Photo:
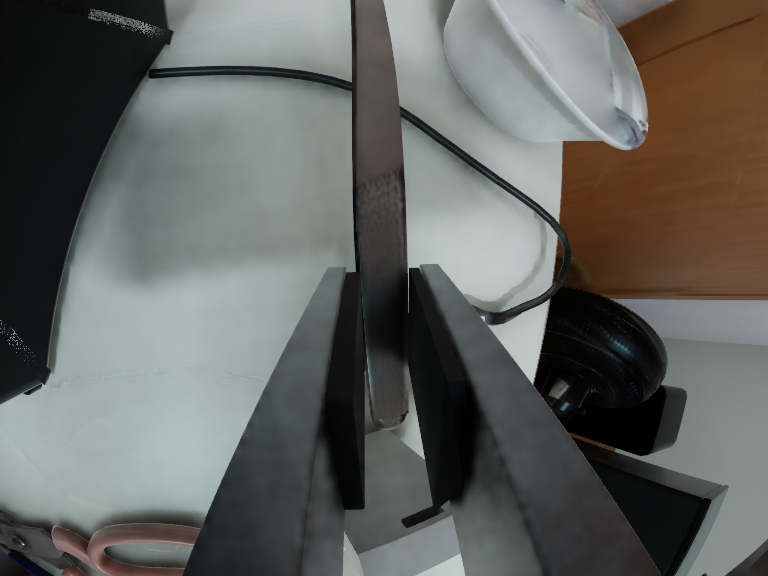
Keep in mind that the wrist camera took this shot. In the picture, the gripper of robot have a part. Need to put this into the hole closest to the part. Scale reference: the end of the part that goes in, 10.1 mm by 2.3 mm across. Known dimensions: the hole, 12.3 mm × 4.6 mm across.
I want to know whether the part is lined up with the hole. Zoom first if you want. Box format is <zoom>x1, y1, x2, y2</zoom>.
<zoom>220, 210, 550, 540</zoom>
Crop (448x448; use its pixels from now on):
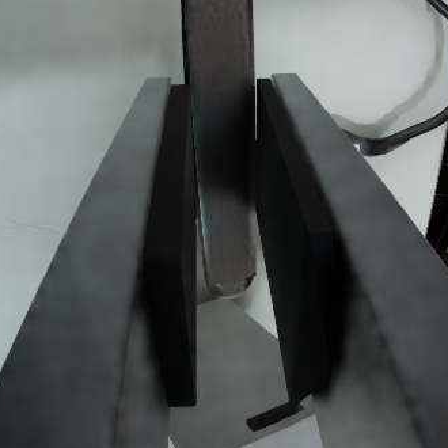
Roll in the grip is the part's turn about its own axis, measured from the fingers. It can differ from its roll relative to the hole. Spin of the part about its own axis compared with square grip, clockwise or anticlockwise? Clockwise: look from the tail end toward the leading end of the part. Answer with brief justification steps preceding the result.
Across its leading end, its midline runs from (214, 301) to (248, 293)
Square in the fingers, that would run from (213, 299) to (249, 296)
So it's rolled about 14° anticlockwise
Answer: Anticlockwise
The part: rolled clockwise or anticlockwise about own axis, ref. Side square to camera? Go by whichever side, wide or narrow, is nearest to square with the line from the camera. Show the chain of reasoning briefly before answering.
Across its leading end, its midline runs from (214, 301) to (248, 293)
Square to the camera, that would run from (213, 299) to (249, 296)
So it's rolled about 15° anticlockwise
Answer: Anticlockwise
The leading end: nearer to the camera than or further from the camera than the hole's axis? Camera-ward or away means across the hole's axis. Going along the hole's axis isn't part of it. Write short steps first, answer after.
Leading end at (231, 297), hole at (274, 415)
Gap along the axis ≈ 28.7 mm
Pushed straight in, it lands at (250, 410)
Its miss has a component of 8.8 px further from the camera
Scale that way ≈ 2.94 px/mm
Offset = 8.8 / 2.94 = 3.0 mm
Answer: Further
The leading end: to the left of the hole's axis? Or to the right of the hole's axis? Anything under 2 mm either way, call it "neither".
Left
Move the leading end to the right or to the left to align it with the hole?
Right
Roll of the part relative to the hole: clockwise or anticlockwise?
Clockwise
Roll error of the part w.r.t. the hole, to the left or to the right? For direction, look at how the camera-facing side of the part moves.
Left
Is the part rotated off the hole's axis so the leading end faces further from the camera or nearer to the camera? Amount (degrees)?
9° further
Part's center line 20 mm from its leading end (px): (225, 202)
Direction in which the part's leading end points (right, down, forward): [0.06, 0.98, 0.20]
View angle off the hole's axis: 48°
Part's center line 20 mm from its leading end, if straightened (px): (215, 197)
